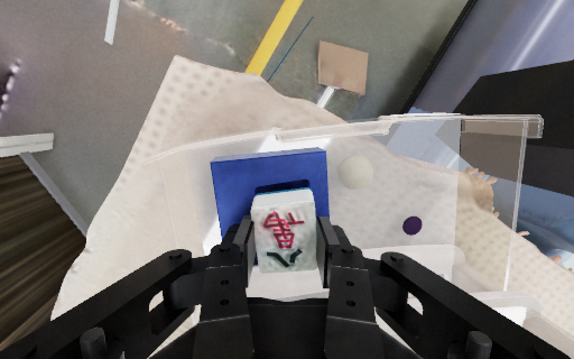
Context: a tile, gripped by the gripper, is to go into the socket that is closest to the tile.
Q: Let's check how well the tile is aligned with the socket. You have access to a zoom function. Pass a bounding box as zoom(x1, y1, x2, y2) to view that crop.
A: zoom(230, 160, 370, 300)
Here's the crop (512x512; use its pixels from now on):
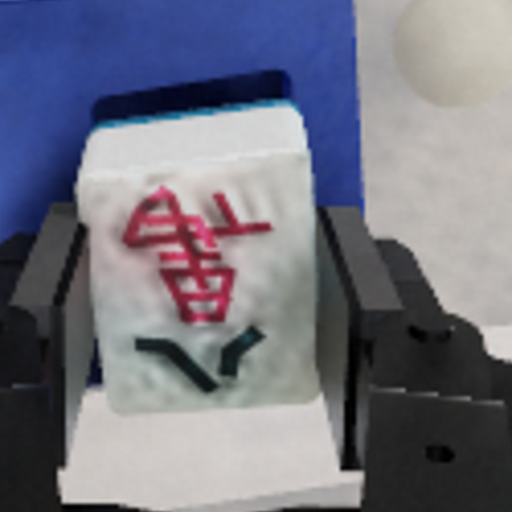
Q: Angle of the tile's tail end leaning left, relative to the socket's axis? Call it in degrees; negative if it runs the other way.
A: 8
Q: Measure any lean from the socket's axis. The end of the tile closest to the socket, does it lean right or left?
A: It leans right.
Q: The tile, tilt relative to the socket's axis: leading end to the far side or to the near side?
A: Near side
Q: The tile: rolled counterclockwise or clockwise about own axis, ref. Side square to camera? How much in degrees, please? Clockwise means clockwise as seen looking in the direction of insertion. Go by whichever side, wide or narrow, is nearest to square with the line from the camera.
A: Counterclockwise, 5 degrees
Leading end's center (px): x=204, y=226
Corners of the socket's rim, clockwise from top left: x=87, y=90, x=291, y=68, x=307, y=312, x=115, y=336
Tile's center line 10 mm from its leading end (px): x=203, y=260
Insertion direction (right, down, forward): [-0.10, -0.23, 0.97]
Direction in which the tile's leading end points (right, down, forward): [0.00, -0.37, 0.93]
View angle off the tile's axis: 31 degrees
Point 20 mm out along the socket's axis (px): x=213, y=251
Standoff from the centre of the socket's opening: 9.0 mm
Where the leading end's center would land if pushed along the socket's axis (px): x=198, y=207
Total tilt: 11 degrees
